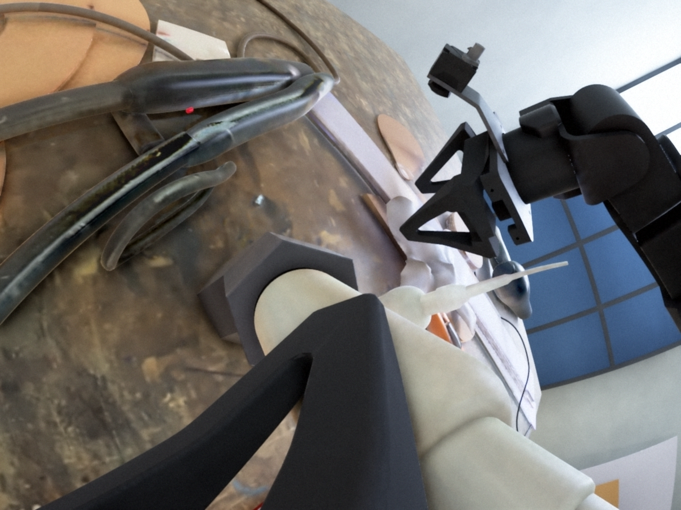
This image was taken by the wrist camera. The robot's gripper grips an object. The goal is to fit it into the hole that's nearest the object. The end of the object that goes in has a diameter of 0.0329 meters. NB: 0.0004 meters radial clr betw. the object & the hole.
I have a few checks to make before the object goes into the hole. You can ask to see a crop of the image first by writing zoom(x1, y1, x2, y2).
zoom(160, 140, 530, 510)
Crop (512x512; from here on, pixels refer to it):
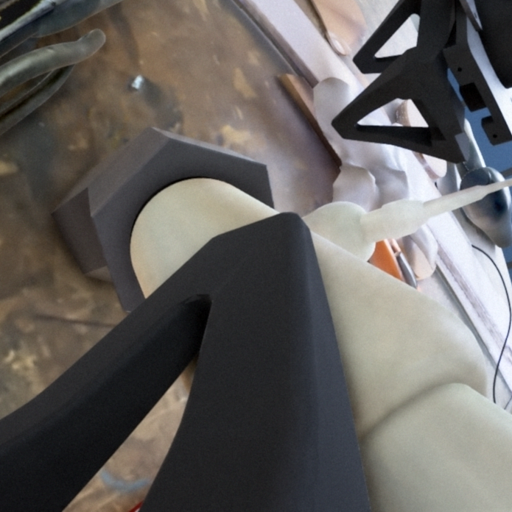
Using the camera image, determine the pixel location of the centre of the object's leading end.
[196, 243]
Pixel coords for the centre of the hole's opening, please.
[194, 239]
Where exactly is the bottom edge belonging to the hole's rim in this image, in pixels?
[197, 297]
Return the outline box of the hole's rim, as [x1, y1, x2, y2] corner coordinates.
[130, 176, 254, 298]
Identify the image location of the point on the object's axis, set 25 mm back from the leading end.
[232, 283]
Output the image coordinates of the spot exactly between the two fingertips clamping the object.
[323, 305]
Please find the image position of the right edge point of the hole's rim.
[255, 232]
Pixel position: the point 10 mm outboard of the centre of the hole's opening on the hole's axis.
[205, 253]
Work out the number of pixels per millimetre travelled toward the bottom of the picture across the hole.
3.6
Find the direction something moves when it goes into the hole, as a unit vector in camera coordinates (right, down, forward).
[-0.37, -0.16, 0.92]
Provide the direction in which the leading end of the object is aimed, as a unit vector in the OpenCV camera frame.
[-0.38, -0.14, 0.91]
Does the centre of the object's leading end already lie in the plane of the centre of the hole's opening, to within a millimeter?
no
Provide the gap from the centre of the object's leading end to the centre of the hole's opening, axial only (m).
0.0072 m
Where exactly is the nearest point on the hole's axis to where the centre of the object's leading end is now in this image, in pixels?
[202, 249]
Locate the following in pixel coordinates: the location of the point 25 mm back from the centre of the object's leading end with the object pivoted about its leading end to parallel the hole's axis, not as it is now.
[230, 285]
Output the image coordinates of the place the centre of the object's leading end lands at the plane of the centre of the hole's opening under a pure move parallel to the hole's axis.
[189, 234]
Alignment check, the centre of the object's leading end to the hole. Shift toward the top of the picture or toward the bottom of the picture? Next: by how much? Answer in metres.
down, 0.0018 m
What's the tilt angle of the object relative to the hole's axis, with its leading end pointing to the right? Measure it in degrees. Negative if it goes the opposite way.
-1
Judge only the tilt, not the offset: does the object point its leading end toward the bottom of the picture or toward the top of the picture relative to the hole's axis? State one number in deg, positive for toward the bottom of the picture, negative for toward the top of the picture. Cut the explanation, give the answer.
1
